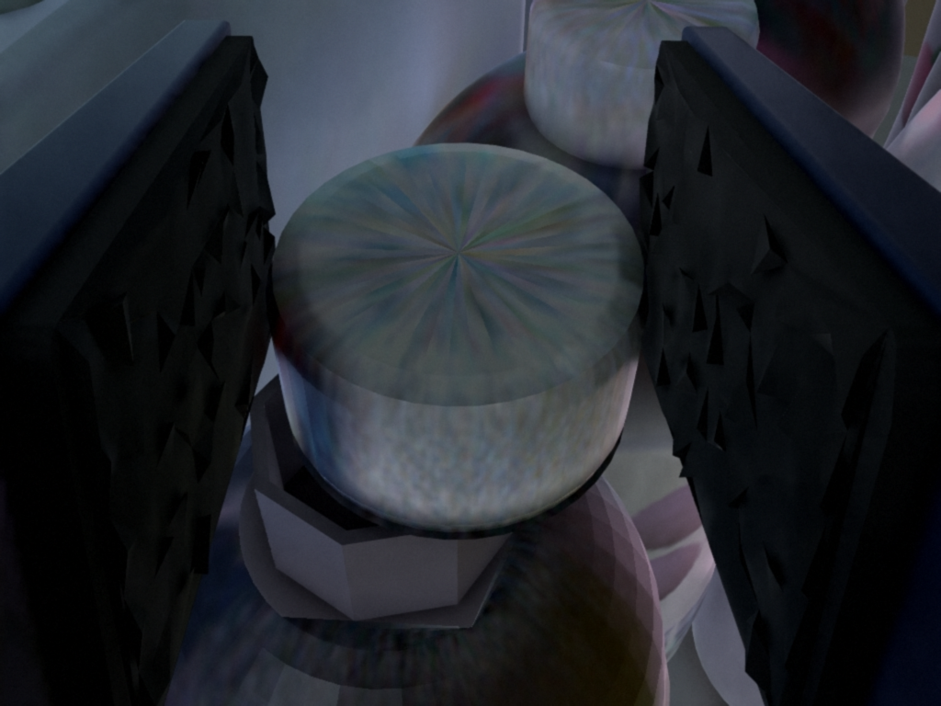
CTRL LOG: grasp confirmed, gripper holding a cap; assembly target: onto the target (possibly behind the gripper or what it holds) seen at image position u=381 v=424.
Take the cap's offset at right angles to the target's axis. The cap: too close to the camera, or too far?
Too far
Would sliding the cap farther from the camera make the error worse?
Yes
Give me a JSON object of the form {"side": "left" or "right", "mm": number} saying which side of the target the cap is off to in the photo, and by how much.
{"side": "right", "mm": 7}
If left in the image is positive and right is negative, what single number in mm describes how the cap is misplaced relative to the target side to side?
-7 mm
